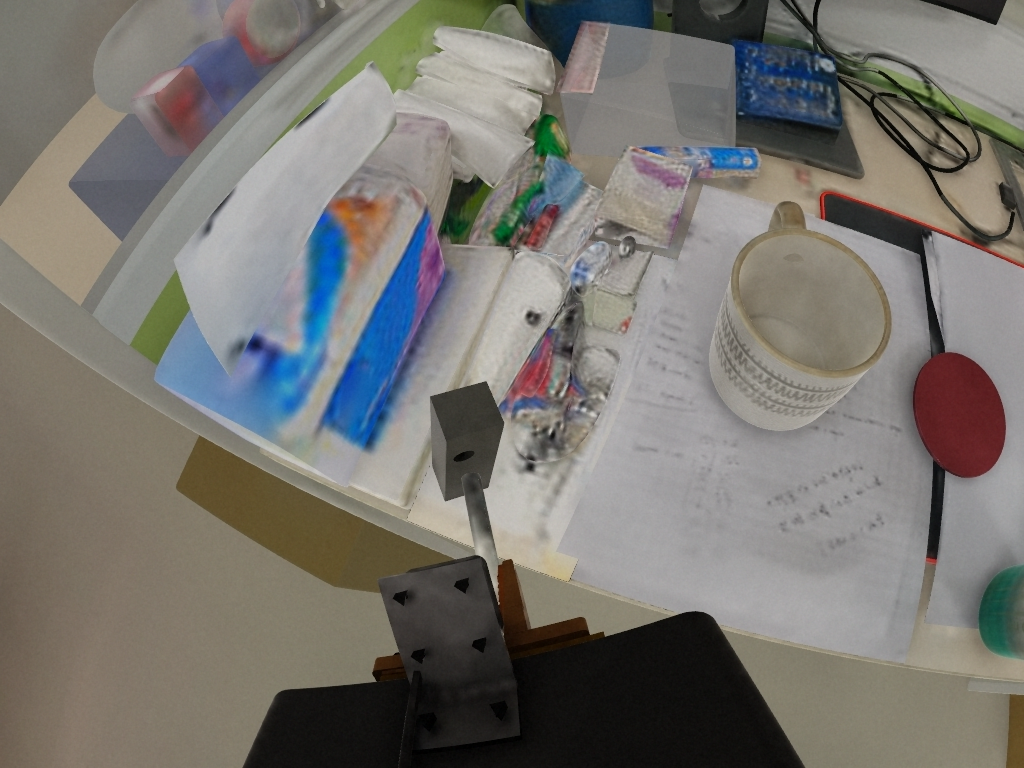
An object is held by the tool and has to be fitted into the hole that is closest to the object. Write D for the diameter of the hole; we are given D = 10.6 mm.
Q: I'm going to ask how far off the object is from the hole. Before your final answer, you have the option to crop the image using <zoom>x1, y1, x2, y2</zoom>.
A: <zoom>380, 440, 520, 580</zoom>
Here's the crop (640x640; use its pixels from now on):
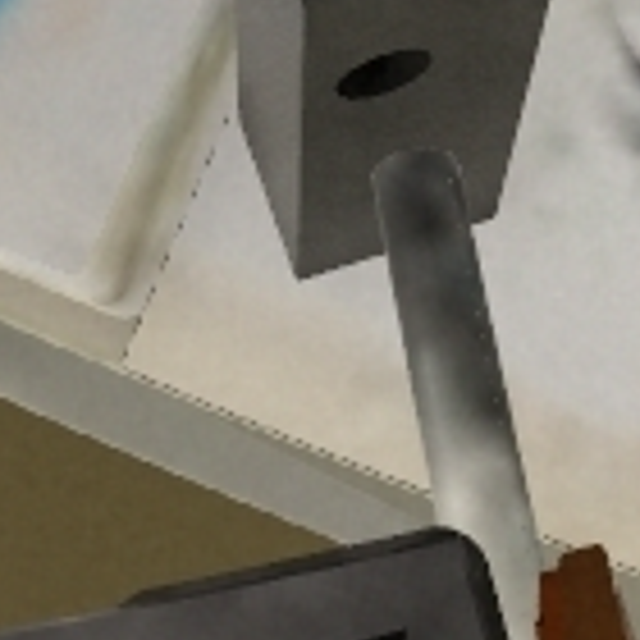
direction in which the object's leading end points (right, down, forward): [-0.21, -0.78, 0.59]

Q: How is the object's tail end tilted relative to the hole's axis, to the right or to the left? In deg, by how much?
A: left, 9°
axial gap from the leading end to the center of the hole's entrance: 9.5 mm
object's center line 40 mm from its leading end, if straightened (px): [557, 527]
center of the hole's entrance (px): [384, 74]
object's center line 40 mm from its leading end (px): [488, 532]
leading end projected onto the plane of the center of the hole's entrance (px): [382, 83]
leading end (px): [414, 165]
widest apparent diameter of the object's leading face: 88 px
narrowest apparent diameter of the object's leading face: 40 px

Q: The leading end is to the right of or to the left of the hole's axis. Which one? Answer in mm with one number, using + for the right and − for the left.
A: -0.5

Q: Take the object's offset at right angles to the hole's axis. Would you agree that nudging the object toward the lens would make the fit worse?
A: No

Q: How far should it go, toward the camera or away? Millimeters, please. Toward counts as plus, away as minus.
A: +2.4 mm

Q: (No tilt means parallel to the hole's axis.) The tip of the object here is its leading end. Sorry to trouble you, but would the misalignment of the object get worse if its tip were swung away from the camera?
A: Yes

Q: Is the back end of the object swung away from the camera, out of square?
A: No
